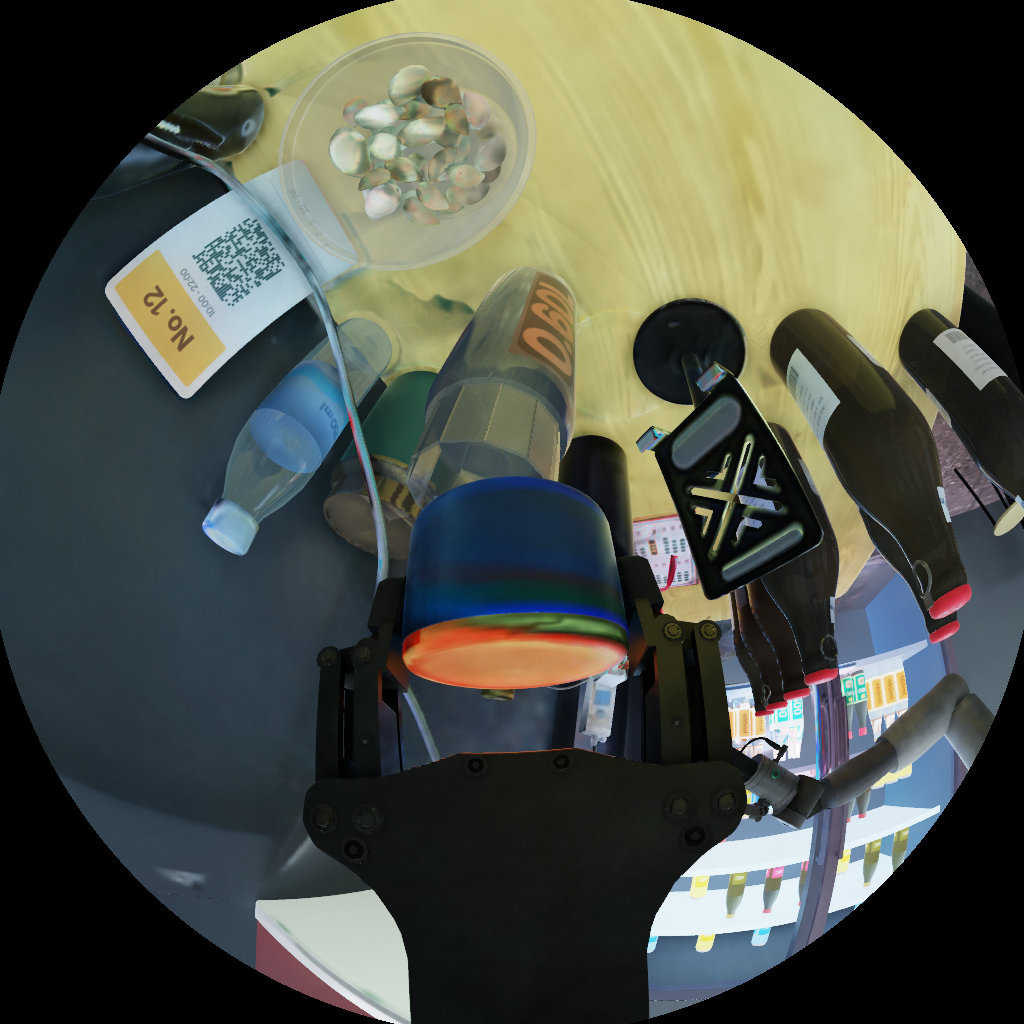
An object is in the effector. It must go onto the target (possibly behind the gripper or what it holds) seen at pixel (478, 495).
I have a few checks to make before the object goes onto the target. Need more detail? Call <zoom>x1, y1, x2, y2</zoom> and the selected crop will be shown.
<zoom>370, 330, 750, 710</zoom>
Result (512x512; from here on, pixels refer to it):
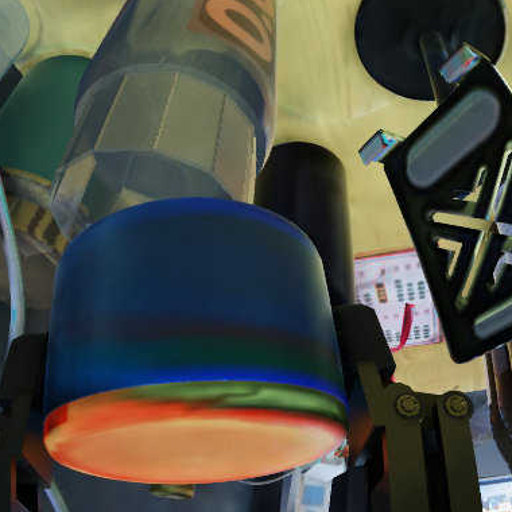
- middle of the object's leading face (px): (189, 288)
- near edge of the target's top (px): (157, 148)
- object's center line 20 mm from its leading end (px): (193, 365)
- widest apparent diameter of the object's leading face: 265 px
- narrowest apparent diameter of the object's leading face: 150 px
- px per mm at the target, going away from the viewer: 2.3
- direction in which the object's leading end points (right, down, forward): [-0.04, -0.79, 0.62]
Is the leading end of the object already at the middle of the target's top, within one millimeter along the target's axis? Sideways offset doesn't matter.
no
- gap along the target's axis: 21 mm
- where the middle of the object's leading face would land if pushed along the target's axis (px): (200, 221)
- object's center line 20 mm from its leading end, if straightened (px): (175, 365)
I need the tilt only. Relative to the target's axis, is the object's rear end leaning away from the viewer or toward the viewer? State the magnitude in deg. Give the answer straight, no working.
toward, 3°
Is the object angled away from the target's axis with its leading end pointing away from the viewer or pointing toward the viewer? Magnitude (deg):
away, 3°
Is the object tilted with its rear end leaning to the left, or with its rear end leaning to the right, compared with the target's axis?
right
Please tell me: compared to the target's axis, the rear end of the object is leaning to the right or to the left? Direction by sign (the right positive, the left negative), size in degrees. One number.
10
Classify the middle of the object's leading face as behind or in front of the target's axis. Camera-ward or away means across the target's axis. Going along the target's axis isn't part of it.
in front
